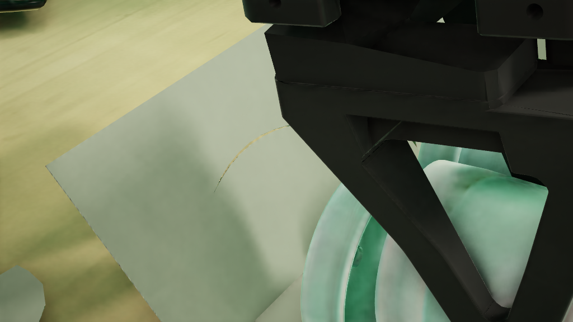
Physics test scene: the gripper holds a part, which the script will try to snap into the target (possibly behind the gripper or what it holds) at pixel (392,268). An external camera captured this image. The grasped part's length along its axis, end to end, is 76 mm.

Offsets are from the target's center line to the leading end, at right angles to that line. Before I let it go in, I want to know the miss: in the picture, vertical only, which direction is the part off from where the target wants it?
Up

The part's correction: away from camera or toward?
Away from the camera.

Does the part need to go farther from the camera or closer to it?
Farther from the camera, by 3 mm.
